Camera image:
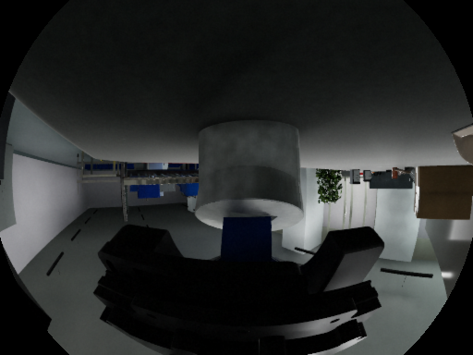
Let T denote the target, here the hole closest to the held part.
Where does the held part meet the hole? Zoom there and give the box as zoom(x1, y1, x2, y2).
zoom(210, 190, 320, 300)
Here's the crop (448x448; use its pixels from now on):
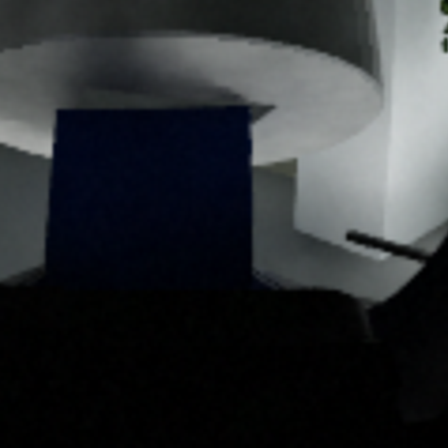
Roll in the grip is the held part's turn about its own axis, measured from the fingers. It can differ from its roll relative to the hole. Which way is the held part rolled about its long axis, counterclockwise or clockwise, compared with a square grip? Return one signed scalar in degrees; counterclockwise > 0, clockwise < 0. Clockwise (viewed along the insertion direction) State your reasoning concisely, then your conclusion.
Across its leading end, its midline runs from (77, 135) to (251, 131)
Square in the fingers, that would run from (75, 131) to (250, 135)
So it's rolled about 8° counterclockwise
Answer: 8
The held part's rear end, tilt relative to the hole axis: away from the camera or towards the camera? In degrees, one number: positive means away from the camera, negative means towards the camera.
0
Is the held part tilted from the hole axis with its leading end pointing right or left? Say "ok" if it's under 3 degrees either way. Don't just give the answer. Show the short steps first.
Leading end at (162, 134)
30 mm back along its center line: (159, 252)
If it were straight, that would be at (158, 252)
The difference has a component of 1.3 px right
At about 4.19 px/mm, that's 1.3 / 4.19 = 0.3 mm
Its rear end leans asin(0.3 / 30) = 1° that way, so its leading end points left
Answer: ok
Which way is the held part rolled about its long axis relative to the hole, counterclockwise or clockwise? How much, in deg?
22 degrees counterclockwise
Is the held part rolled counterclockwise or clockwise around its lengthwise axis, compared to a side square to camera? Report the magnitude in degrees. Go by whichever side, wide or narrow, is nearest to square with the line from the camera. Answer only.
7 degrees counterclockwise
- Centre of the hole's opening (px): (160, 123)
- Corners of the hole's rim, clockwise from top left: (86, 85), (278, 105), (215, 151), (60, 135)
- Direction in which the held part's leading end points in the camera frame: [0.05, -0.85, 0.52]
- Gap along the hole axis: 2.6 mm
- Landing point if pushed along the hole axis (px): (163, 124)
